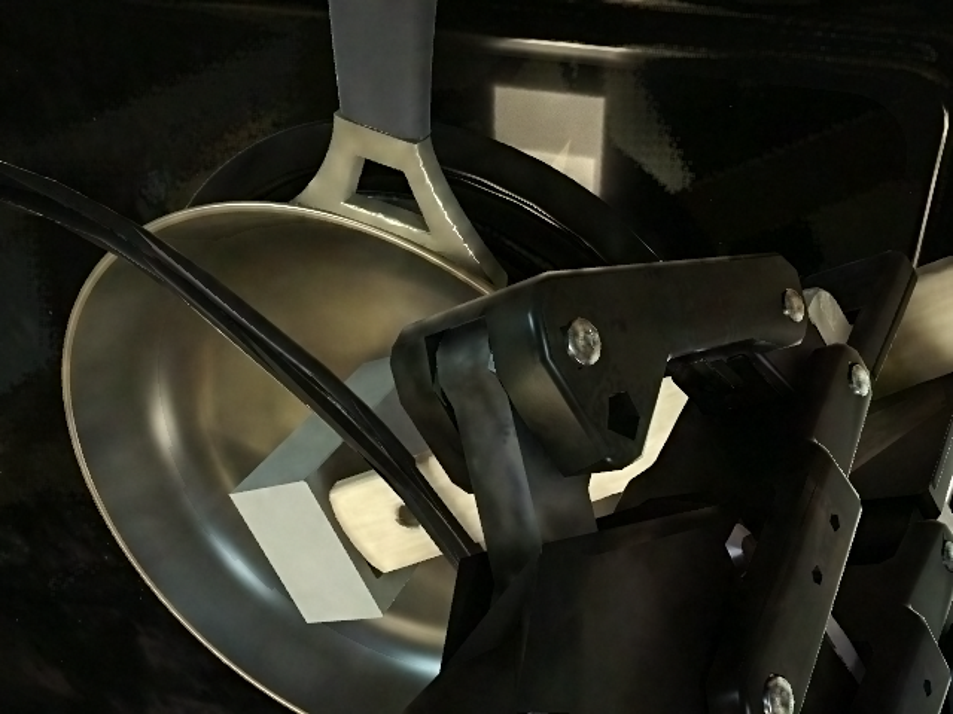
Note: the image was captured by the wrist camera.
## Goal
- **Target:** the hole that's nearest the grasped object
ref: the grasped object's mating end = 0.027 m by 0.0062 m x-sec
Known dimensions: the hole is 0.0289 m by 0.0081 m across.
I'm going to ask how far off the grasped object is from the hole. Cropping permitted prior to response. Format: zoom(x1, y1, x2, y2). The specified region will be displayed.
zoom(250, 440, 440, 630)
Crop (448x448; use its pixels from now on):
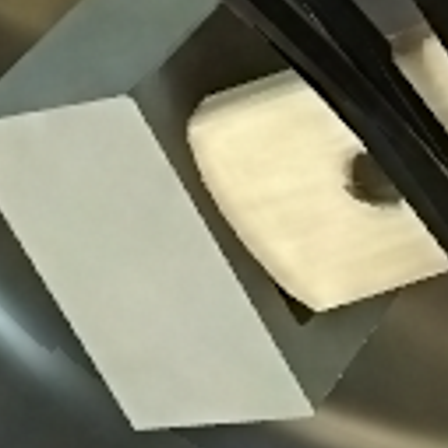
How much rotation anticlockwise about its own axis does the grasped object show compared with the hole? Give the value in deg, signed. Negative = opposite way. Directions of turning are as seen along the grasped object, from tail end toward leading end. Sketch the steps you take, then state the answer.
Across its leading end, its midline runs from [189, 141] to [286, 283]
Matched to the hole, that would run from [188, 142] to [286, 282]
So it's rolled about 1° clockwise
Answer: -1
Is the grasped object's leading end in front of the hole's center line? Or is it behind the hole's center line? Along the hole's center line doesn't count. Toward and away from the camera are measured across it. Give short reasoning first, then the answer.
Leading end at [238, 213], hole at [261, 208]
Gap along the axis ≈ 0.6 mm
Pushed straight in, it lands at [233, 213]
Its miss has a component of 27.7 px toward the viewer
Scale that way ≈ 6.03 px/mm
Offset = 27.7 / 6.03 = 4.6 mm
Answer: In front
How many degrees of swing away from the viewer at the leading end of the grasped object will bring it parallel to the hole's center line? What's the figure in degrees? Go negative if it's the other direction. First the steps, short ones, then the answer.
If it were straight, the grasped object would be seen about 48° from end-on
It's seen about 51° from end-on
Its tail end leans 51 - 48 = 3° away from the viewer, so its leading end points toward the viewer
Answer: +3
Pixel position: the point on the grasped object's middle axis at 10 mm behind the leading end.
[306, 188]
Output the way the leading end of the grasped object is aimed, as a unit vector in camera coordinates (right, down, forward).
[-0.80, 0.35, 0.48]
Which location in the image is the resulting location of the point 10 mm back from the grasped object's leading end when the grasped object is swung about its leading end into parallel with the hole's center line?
[306, 203]
